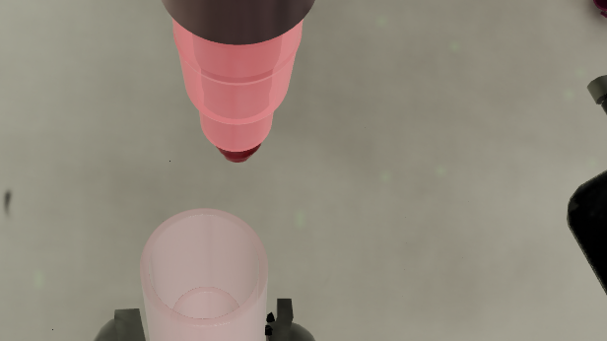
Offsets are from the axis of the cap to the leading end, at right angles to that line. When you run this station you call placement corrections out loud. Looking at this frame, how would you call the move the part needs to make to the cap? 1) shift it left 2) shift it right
1

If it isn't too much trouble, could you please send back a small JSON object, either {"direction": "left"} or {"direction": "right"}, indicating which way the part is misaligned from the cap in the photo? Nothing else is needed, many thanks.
{"direction": "right"}

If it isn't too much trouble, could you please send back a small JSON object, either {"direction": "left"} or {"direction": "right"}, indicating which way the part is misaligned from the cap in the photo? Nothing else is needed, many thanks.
{"direction": "right"}

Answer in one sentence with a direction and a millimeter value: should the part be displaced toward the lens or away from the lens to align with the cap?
It should be displaced 4.8 mm toward the lens.

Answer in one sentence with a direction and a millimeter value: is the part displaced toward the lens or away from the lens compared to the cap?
It is displaced 4.8 mm away from the lens.

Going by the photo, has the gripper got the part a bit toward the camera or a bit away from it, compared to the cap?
A bit away from the camera, 4.8 mm.
